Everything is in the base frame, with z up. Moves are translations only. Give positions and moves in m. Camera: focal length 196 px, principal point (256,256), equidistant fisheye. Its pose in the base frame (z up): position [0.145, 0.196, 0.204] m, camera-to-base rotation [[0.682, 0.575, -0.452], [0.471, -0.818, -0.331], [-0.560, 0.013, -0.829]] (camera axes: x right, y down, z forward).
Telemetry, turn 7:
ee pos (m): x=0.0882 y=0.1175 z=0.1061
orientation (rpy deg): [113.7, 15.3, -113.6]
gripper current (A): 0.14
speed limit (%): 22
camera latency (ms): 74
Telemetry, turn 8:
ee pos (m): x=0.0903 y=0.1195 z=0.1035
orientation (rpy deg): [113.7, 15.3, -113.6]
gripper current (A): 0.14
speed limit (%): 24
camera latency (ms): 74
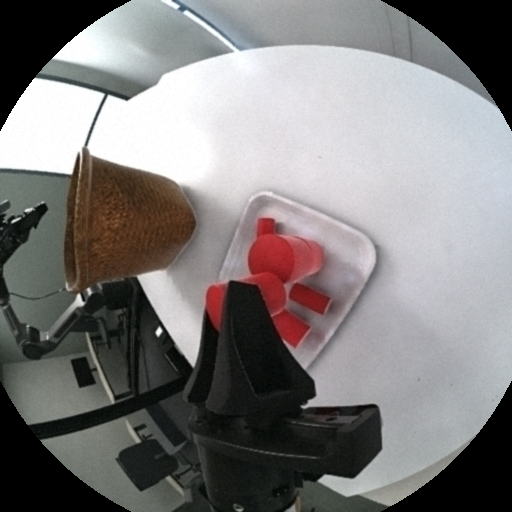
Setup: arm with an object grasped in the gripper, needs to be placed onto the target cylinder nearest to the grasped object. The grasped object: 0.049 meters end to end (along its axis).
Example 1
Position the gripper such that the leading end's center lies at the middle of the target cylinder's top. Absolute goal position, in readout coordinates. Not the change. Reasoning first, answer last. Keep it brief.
Now at x=0.0903 y=0.1195 z=0.1035
Move by x=-0.0182 y=0.0191 z=-0.0054
x: 0.0903 - 0.0182 = 0.0721
y: 0.1195 + 0.0191 = 0.1386
z: 0.1035 - 0.0054 = 0.0981
So: x=0.0721 y=0.1386 z=0.0981

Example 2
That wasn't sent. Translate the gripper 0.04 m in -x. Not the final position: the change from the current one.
x=-0.0400 y=0.0000 z=0.0000

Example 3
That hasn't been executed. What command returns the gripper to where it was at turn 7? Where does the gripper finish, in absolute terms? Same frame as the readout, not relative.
x=0.0882 y=0.1175 z=0.1061

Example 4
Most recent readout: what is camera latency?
74 ms
